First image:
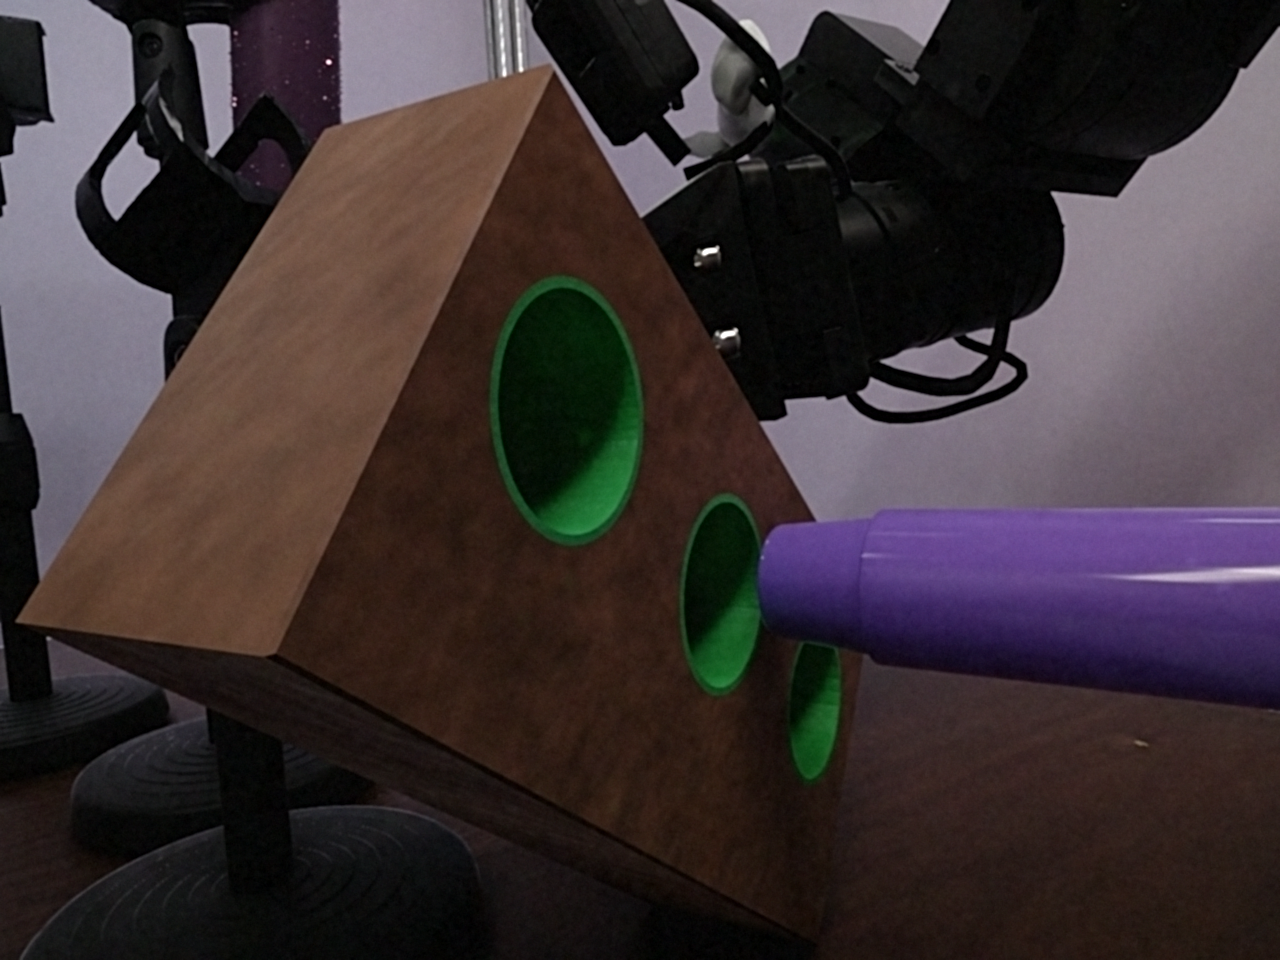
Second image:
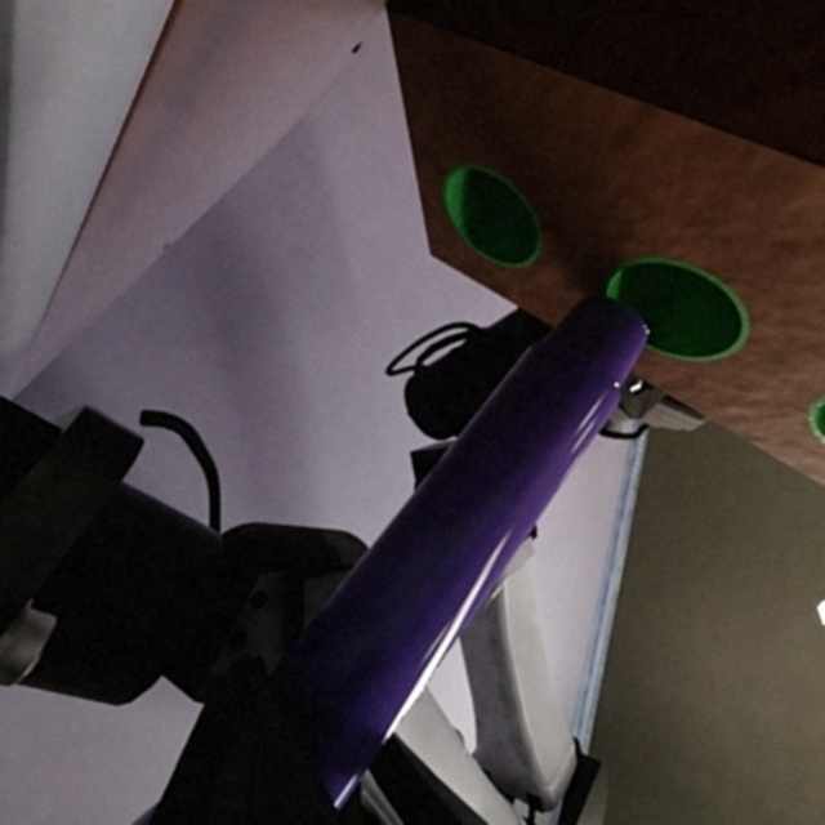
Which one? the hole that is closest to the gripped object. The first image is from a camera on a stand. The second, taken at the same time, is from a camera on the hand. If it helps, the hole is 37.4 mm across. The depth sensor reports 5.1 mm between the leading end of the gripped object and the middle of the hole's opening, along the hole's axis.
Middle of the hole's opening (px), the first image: [726, 593]
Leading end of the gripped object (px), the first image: [777, 580]
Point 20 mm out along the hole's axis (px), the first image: [821, 599]
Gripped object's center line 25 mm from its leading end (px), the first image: [893, 586]
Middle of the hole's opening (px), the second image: [667, 313]
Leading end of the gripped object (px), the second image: [611, 321]
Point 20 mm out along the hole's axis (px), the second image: [629, 364]
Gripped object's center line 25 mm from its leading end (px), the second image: [567, 381]
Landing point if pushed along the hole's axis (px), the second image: [620, 310]
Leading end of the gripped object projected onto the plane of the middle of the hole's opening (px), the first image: [755, 579]

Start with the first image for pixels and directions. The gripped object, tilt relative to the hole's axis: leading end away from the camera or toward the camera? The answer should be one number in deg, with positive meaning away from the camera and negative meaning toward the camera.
1

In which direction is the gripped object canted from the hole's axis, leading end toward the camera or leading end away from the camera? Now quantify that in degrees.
1 degree away

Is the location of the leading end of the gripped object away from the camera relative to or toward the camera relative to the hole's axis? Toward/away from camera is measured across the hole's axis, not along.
Away

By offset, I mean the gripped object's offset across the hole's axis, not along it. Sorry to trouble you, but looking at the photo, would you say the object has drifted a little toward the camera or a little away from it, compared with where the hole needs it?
away

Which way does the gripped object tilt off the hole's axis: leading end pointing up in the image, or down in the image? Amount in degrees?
0 degrees

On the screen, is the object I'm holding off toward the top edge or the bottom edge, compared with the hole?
top

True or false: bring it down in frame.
True
